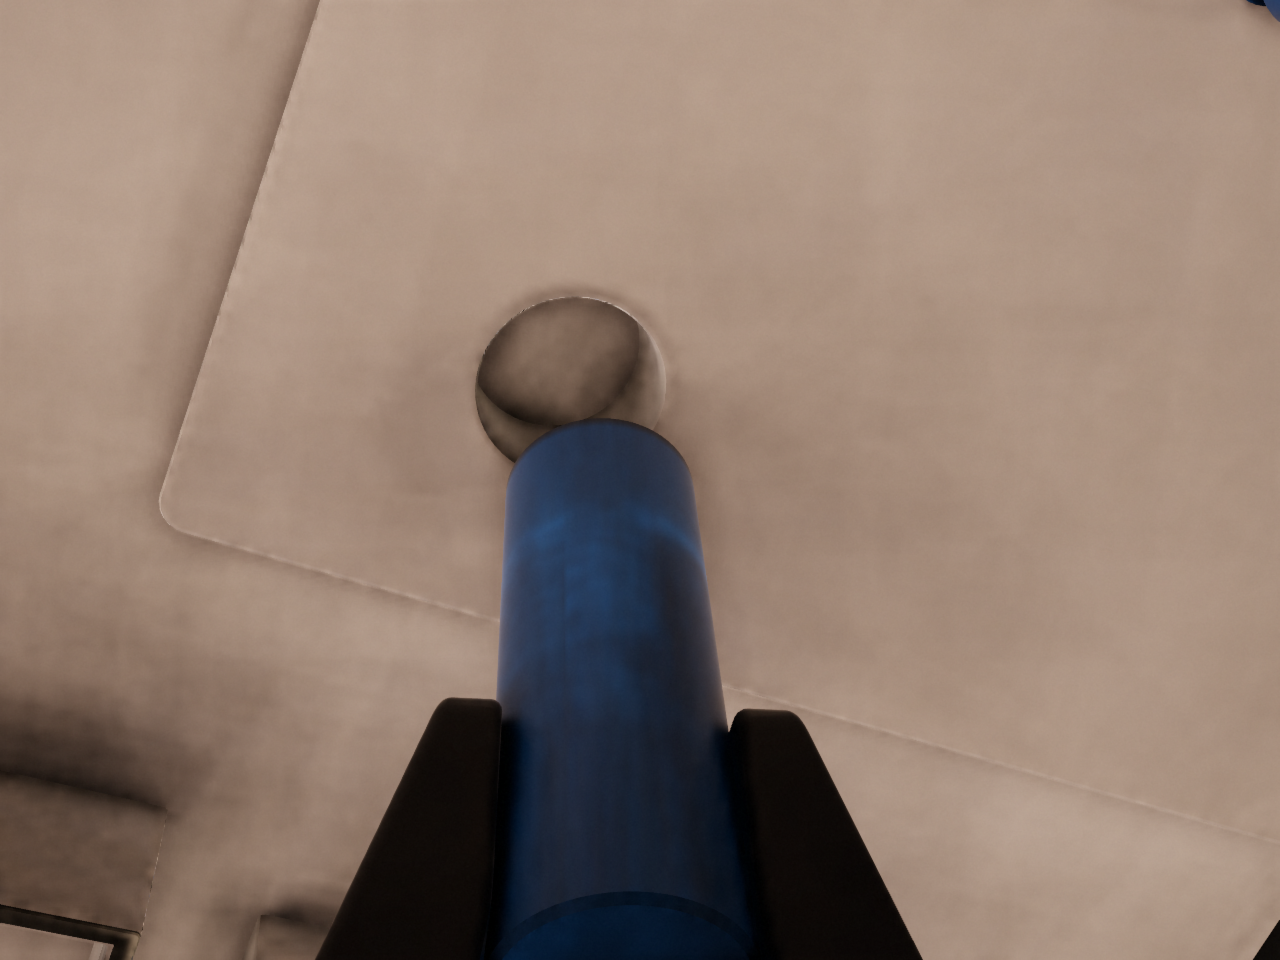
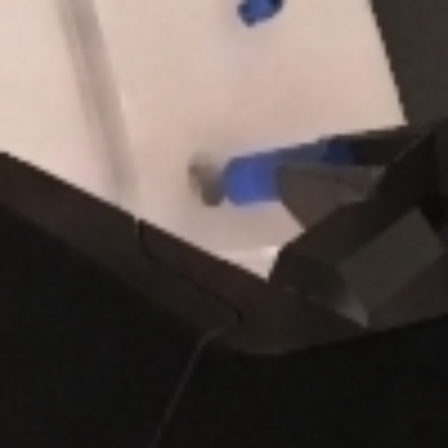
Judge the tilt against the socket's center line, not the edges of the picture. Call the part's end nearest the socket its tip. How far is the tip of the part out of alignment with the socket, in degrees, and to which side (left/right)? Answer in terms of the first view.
9.9 degrees, right
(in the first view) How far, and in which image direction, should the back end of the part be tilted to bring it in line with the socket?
9.9° to the right
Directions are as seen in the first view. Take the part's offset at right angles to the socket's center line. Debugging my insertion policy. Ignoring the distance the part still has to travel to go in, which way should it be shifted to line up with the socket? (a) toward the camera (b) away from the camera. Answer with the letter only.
a
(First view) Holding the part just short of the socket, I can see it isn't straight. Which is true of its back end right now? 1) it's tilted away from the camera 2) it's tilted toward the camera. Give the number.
1
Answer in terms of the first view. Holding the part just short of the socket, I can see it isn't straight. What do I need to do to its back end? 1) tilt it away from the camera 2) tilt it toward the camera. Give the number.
2
